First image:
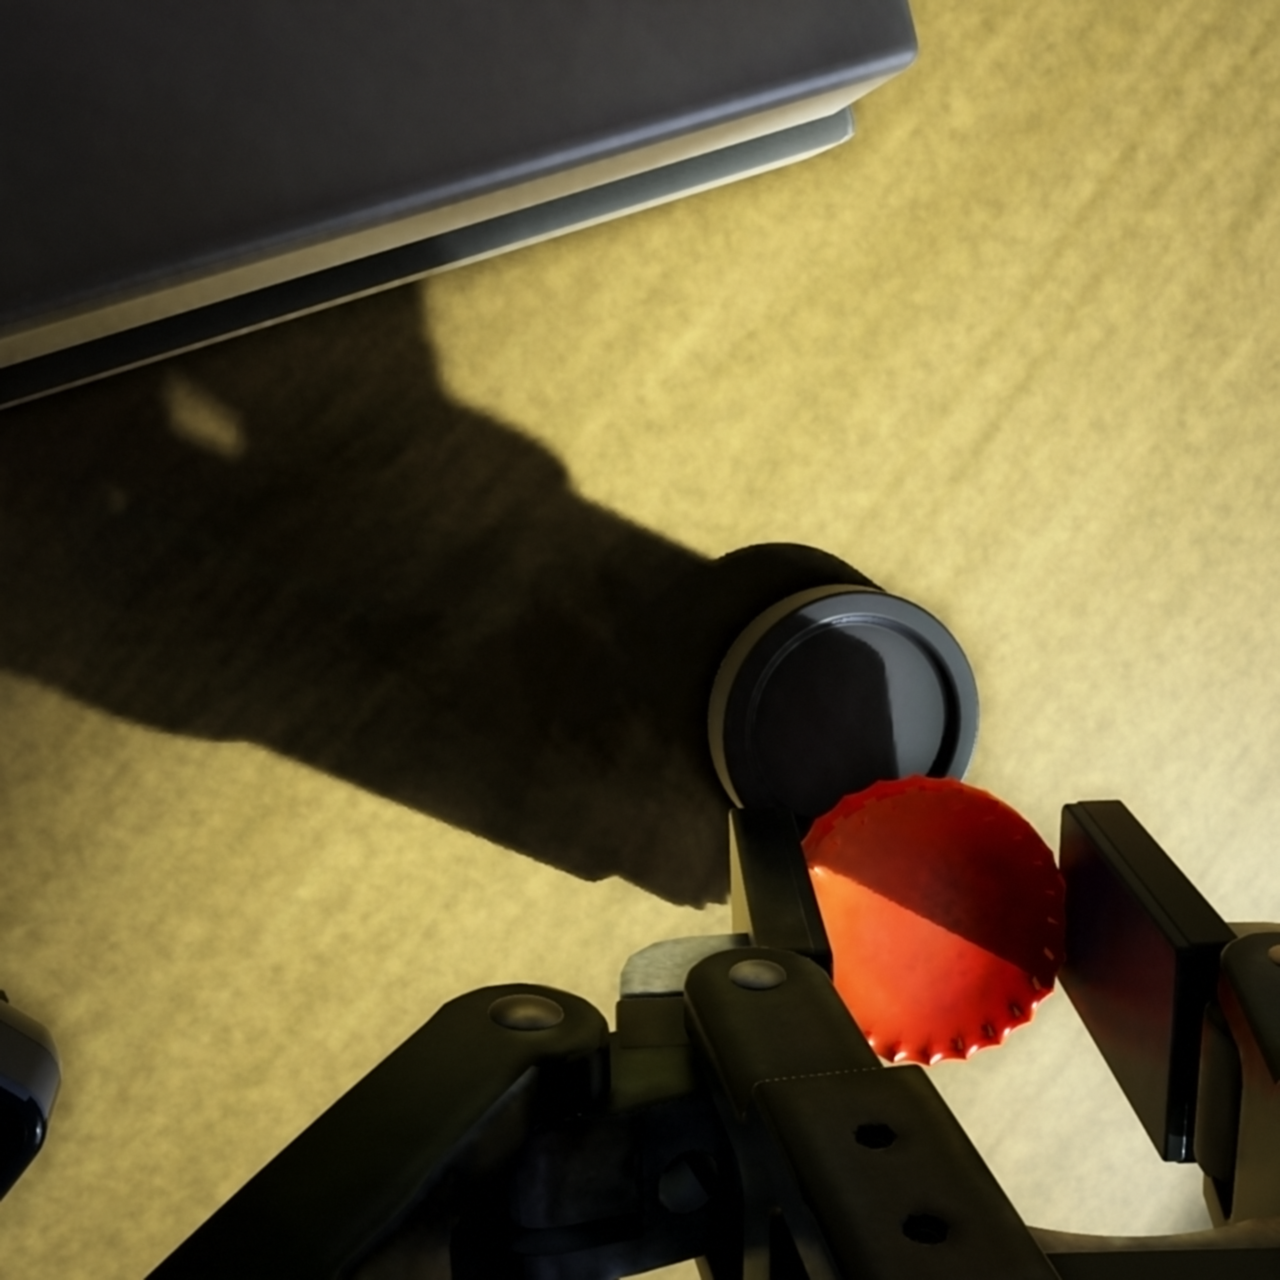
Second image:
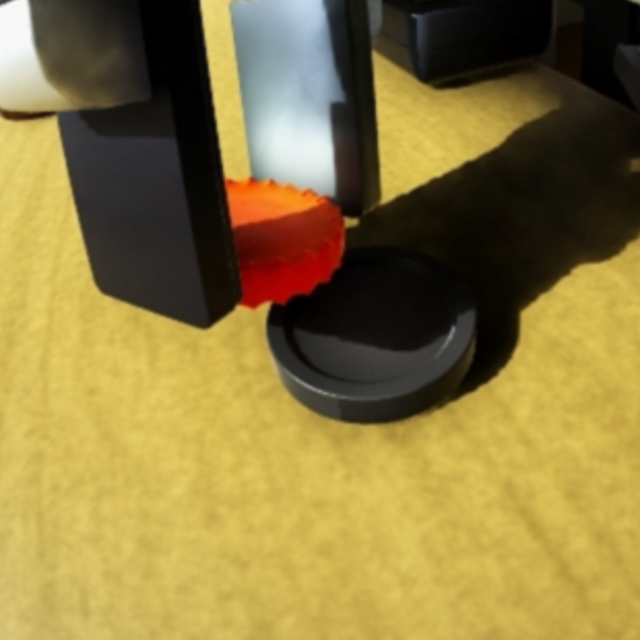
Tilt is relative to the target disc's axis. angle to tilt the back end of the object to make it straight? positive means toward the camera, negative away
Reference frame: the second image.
+9°
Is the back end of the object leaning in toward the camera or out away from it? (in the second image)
away
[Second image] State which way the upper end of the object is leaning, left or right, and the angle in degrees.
Right, 10 degrees
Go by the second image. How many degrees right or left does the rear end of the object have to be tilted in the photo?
10° left.
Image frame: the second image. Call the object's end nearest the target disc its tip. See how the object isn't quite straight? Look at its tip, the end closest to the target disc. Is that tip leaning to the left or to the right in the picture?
Left
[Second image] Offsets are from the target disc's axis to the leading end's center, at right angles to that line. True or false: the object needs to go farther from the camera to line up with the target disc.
False
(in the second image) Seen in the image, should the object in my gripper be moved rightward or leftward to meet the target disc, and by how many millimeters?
Rightward, 17.8 mm
